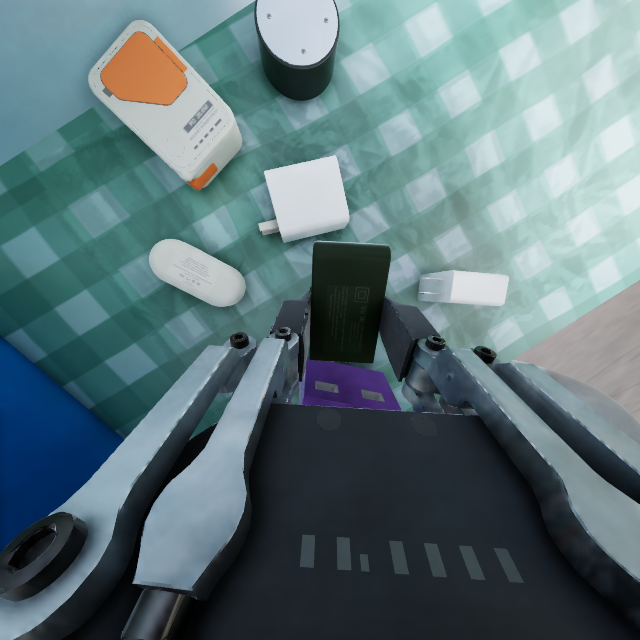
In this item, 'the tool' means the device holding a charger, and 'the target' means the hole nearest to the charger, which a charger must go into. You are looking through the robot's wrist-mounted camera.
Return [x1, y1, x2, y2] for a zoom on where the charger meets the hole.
[280, 280, 420, 420]
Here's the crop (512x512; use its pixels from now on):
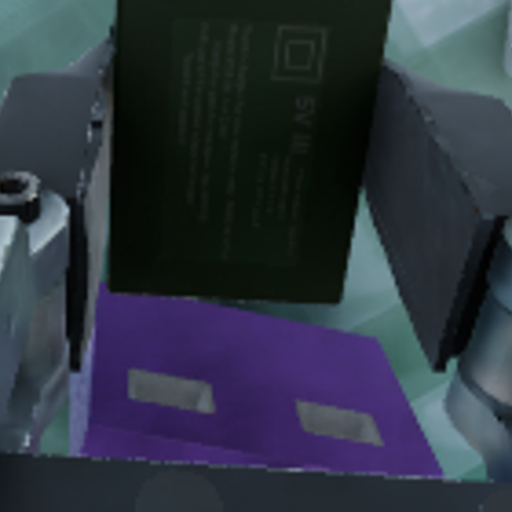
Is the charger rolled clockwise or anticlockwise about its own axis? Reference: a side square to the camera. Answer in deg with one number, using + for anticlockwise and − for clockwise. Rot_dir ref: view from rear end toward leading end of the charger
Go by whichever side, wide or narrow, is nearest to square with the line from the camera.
6
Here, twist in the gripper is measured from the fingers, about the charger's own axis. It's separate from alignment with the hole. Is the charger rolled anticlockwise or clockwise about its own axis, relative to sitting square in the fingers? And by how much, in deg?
anticlockwise, 1°
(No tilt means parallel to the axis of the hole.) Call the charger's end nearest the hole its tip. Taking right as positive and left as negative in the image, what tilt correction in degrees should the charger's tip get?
-12°
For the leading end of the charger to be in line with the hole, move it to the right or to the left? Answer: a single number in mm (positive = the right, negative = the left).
-0.1
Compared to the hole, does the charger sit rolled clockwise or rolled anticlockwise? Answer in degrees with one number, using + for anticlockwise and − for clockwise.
-3
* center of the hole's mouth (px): (171, 390)
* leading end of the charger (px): (206, 293)
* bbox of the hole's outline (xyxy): [133, 370, 209, 411]
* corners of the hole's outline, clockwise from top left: (133, 370), (205, 384), (209, 411), (134, 397)
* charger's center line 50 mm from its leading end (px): (228, 45)
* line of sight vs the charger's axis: 58°
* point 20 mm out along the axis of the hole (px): (198, 313)
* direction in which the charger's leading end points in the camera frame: [-0.05, 0.93, 0.37]
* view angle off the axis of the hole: 51°
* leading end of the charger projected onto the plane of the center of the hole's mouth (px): (172, 387)
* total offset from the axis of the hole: 1.2 mm
